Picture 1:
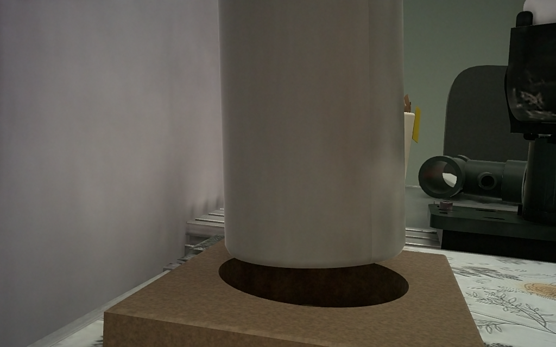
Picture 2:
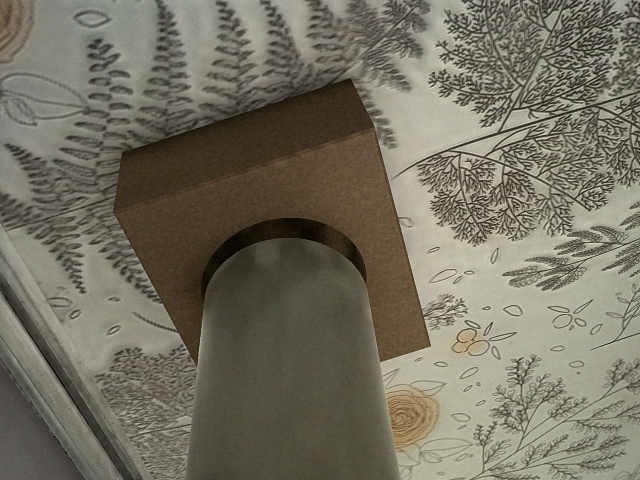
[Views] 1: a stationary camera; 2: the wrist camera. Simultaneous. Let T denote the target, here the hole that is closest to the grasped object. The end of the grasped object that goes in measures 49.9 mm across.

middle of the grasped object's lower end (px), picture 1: [314, 247]
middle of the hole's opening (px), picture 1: [312, 274]
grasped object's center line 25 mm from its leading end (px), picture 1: [312, 159]
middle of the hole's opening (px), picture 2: [284, 288]
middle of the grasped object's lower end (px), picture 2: [286, 301]
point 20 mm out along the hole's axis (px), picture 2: [292, 329]
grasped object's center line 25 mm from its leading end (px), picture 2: [288, 359]
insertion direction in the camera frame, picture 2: [-0.15, -0.56, 0.82]
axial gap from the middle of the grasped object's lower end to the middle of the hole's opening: 7 mm
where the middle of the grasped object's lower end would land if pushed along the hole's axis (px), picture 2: [284, 286]
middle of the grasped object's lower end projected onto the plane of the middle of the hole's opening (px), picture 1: [312, 273]

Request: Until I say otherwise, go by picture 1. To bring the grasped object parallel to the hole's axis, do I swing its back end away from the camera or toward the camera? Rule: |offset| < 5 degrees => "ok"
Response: ok

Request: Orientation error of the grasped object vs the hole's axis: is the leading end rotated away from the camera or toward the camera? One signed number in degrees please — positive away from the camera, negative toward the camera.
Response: -1

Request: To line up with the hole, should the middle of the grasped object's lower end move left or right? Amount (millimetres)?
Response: 0 mm

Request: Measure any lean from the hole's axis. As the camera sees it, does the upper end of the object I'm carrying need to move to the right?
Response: Yes

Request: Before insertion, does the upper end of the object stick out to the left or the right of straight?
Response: left

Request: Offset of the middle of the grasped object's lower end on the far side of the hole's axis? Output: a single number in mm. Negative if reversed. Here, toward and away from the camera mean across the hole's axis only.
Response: +1
